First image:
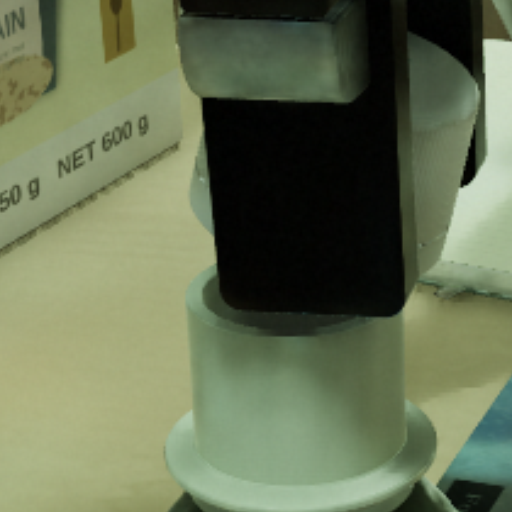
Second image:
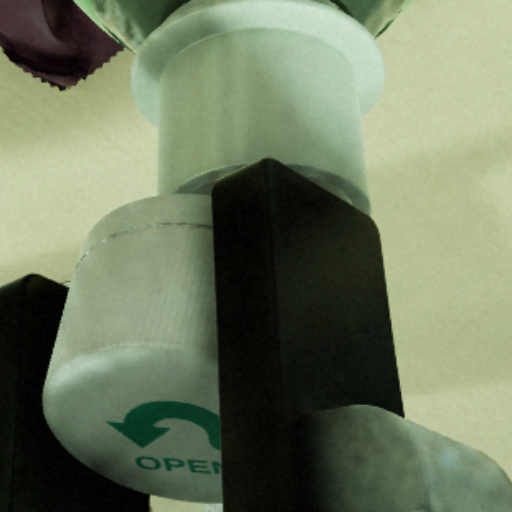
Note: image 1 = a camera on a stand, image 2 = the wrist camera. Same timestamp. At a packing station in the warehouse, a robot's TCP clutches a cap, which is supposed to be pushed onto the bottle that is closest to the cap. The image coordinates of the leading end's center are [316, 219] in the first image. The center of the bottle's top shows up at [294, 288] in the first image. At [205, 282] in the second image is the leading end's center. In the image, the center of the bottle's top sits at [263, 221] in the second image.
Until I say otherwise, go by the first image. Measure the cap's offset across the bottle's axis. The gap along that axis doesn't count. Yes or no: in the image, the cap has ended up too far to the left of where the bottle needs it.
No

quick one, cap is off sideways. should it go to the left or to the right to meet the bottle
to the left

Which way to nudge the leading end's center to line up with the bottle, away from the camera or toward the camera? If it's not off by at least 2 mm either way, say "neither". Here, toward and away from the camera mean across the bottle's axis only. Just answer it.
toward

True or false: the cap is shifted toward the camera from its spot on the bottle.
False

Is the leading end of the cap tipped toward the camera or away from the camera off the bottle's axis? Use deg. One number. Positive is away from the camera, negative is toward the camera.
4.9

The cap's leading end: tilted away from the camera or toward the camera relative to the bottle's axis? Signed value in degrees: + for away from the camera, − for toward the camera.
4.9
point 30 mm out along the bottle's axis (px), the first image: [282, 41]
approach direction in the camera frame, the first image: [0.00, 0.90, 0.44]
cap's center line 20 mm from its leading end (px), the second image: [176, 428]
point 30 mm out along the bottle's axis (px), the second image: [276, 477]
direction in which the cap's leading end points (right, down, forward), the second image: [0.18, -0.67, 0.72]
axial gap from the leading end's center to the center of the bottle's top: 5 mm
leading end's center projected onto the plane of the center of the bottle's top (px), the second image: [205, 244]
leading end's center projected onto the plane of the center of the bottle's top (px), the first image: [318, 258]
